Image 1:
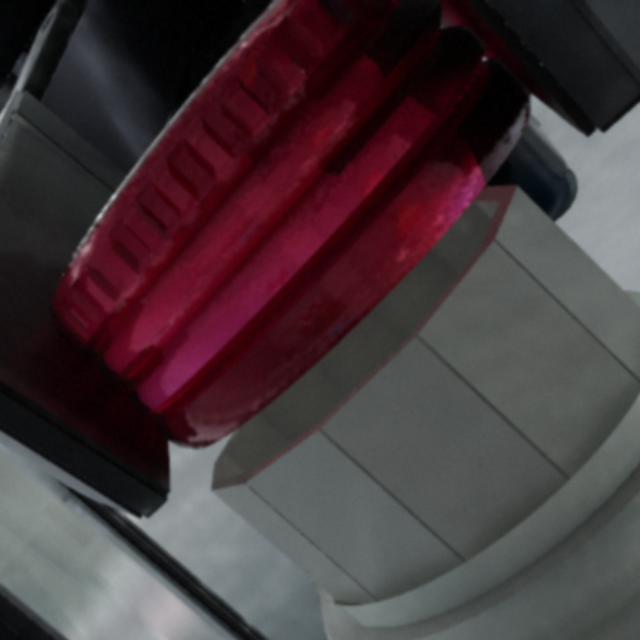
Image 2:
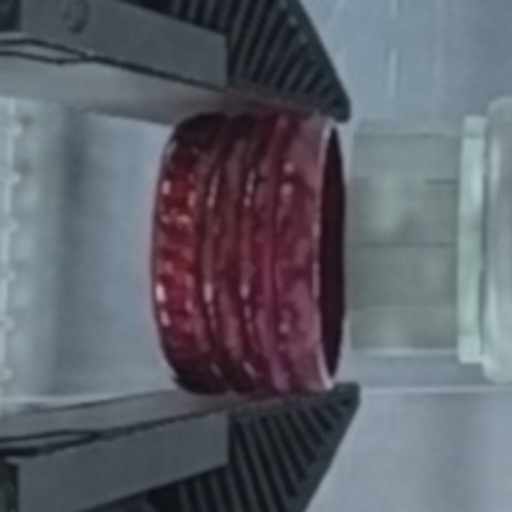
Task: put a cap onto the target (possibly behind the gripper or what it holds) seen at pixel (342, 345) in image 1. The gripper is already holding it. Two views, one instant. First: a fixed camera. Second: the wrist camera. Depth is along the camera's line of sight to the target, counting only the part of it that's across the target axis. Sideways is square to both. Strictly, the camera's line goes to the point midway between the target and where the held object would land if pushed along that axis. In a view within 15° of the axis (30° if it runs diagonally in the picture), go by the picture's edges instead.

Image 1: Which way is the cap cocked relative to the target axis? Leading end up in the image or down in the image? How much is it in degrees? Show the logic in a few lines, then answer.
Leading end at (340, 296)
10 mm back along its center line: (258, 216)
If it were straight, that would be at (257, 218)
The difference has a component of 2.6 px up in the image
At about 12.81 px/mm, that's 2.6 / 12.81 = 0.2 mm
Its back end leans asin(0.2 / 10) = 1° that way, so its leading end points down in the image
=> 1 degree down
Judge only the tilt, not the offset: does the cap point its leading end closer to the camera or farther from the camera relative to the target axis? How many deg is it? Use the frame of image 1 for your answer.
1 degree closer
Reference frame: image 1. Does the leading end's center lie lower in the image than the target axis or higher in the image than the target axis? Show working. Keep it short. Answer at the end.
Leading end at (340, 296), target at (342, 345)
Gap along the axis ≈ 2.6 mm
Pushed straight on, it lands at (361, 316)
Its miss has a component of 34.1 px up in the image
Scale that way ≈ 12.58 px/mm
Offset = 34.1 / 12.58 = 2.7 mm
=> Higher
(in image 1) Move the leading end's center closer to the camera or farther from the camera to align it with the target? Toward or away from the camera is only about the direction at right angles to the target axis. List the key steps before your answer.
Leading end at (340, 296), target at (342, 345)
Gap along the axis ≈ 2.6 mm
Pushed straight on, it lands at (361, 316)
Its miss has a component of 6.3 px farther from the camera
Scale that way ≈ 2.12 px/mm
Offset = 6.3 / 2.12 = 3.0 mm
=> Closer
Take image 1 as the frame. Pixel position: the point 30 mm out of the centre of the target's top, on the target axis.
(80, 102)
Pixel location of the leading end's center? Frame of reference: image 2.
(335, 252)
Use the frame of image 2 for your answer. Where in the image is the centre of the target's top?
(359, 238)
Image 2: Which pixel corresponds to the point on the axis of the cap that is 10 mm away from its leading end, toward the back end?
(257, 253)
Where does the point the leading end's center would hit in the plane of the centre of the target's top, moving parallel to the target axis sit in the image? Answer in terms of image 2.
(356, 252)
